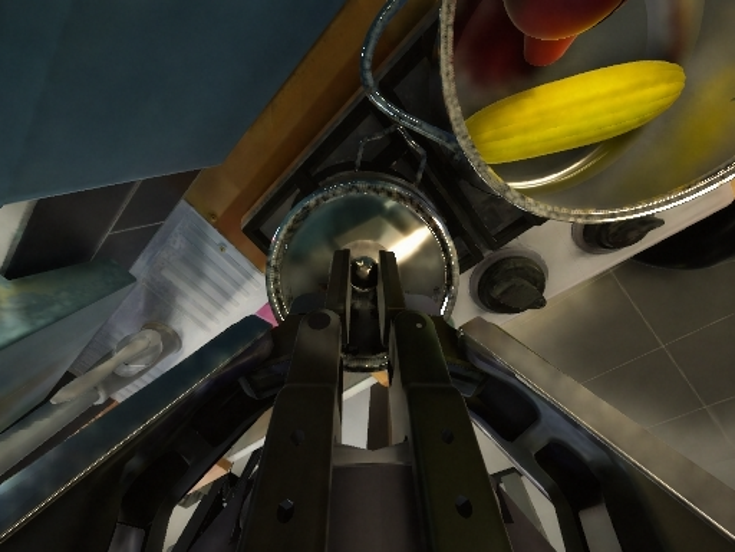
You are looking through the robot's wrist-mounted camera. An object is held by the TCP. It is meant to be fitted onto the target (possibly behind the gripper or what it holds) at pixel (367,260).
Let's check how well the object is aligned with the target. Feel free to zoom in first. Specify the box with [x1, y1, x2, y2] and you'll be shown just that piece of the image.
[170, 50, 510, 390]
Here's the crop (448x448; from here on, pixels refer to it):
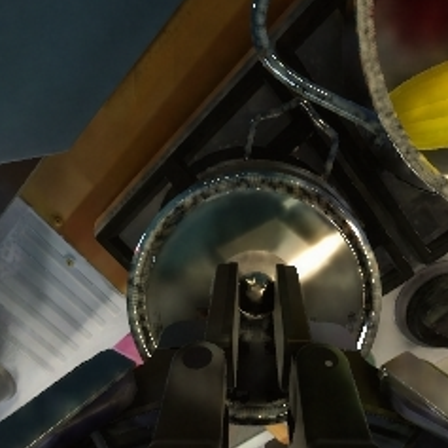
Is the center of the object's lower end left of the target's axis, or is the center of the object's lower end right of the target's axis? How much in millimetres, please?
0 mm
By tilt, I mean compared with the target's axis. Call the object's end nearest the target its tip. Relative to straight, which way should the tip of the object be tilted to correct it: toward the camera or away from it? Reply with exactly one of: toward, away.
toward
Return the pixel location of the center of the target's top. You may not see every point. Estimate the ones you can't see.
(260, 277)
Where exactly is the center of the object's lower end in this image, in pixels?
(254, 296)
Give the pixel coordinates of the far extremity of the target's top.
(237, 362)
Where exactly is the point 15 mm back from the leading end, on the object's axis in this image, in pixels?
(255, 295)
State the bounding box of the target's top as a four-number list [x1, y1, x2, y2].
[156, 159, 370, 366]
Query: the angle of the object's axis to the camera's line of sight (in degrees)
2°
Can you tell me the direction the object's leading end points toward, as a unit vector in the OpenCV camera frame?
[-0.03, 0.04, 1.00]
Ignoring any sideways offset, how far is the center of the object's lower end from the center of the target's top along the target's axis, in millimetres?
Can't tell exactly at this size: about 17 to 33 mm. A closer look would settle it.
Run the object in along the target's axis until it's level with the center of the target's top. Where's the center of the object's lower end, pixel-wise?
(260, 276)
